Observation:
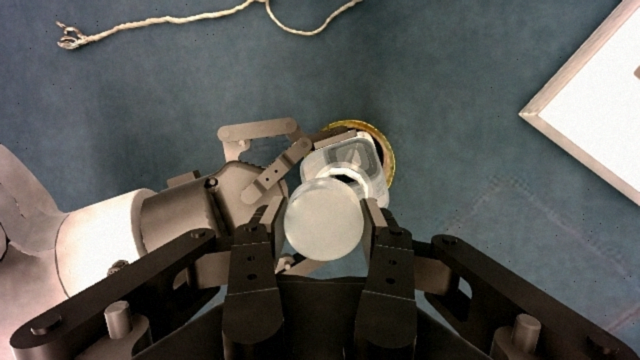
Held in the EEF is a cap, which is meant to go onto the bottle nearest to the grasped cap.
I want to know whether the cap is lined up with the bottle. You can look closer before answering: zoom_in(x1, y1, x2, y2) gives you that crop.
zoom_in(240, 140, 380, 280)
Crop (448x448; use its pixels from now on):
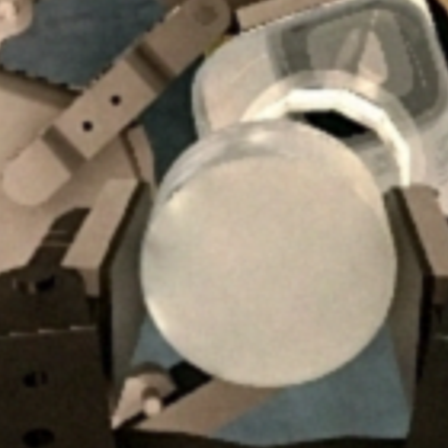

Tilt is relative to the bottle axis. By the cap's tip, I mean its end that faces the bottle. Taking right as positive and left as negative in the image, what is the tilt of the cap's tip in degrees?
-8°

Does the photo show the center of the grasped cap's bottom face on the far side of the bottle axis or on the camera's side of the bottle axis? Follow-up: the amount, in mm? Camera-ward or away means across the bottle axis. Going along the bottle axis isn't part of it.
far side, 6.0 mm

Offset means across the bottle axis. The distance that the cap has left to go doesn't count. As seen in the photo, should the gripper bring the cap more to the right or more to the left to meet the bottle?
It should bring it more to the right.

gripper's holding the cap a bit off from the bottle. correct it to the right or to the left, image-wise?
to the right

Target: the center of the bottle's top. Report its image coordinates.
(316, 193)

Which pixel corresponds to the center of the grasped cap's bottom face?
(268, 231)

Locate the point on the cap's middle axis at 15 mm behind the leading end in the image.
(267, 268)

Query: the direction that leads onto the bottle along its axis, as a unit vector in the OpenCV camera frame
[0.15, -0.20, 0.97]

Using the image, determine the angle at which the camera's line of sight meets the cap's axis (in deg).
23°

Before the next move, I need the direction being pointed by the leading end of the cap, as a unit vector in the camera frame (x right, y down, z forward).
[0.03, -0.28, 0.96]

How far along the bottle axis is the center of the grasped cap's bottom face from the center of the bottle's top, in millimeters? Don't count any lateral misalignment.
11.9 mm

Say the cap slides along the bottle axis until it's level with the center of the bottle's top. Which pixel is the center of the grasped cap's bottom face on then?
(277, 211)

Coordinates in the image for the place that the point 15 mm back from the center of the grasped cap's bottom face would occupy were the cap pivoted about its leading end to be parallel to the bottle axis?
(255, 260)

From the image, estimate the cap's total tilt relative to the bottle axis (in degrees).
8°

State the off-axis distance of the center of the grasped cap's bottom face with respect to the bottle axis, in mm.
8.1 mm
